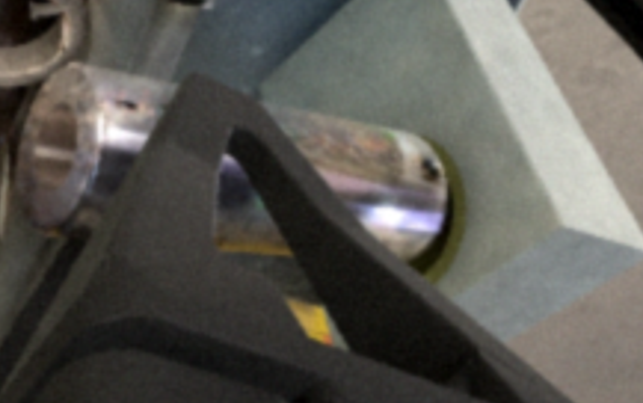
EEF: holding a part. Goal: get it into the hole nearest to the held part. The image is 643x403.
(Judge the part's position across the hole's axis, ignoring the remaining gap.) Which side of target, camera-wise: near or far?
Near.

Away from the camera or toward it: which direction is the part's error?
Toward the camera.

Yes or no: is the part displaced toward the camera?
Yes

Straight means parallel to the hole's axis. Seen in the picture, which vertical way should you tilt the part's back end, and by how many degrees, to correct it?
Up, 6°

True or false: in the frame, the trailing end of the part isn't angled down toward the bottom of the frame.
False

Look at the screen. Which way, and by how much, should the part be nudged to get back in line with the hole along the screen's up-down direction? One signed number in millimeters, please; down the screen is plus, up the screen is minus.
+4 mm
